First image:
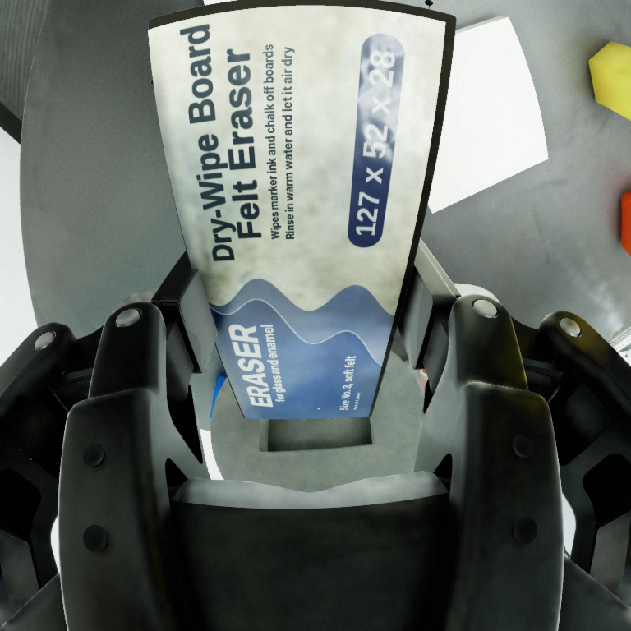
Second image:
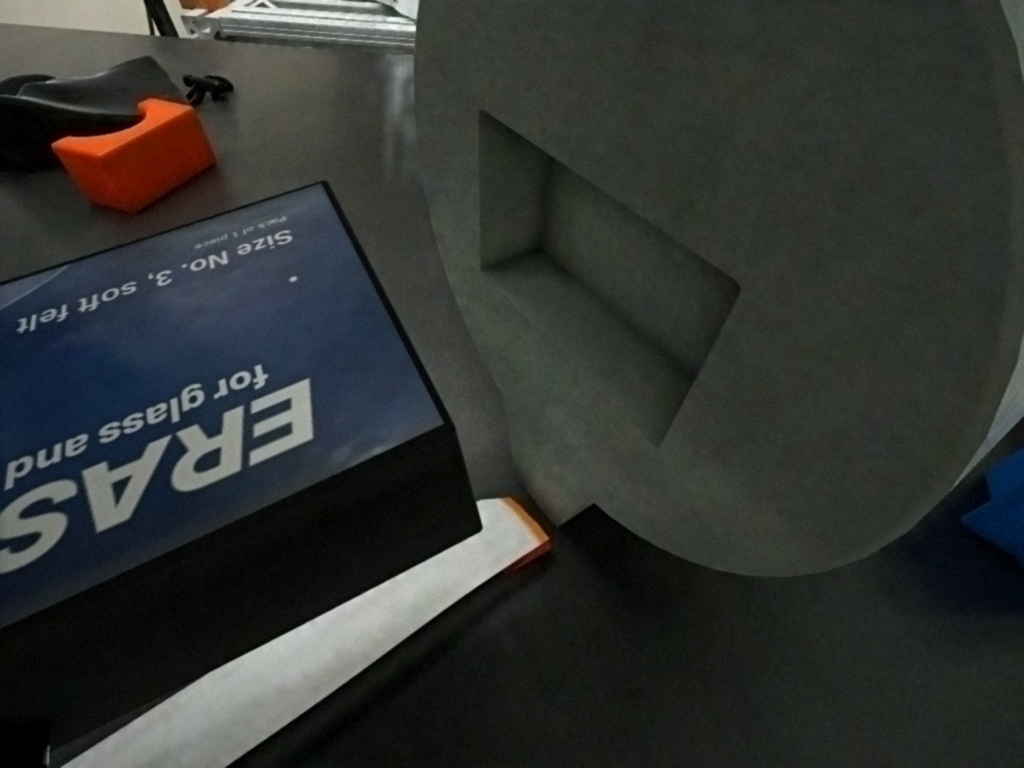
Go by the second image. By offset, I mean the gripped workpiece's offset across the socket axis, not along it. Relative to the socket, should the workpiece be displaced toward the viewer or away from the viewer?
Toward the viewer
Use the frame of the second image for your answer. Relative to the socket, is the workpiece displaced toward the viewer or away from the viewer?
Away from the viewer
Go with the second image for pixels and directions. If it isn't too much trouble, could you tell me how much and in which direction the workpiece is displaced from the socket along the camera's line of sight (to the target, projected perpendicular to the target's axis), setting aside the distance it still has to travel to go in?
1.0 mm away from the camera
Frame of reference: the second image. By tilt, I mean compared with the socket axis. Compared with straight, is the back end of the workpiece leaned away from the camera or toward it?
Away from the camera
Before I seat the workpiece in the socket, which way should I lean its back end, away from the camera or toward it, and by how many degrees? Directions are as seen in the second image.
Toward the camera, by 9 degrees.
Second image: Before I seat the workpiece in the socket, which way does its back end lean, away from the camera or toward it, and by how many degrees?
Away from the camera, by 9 degrees.
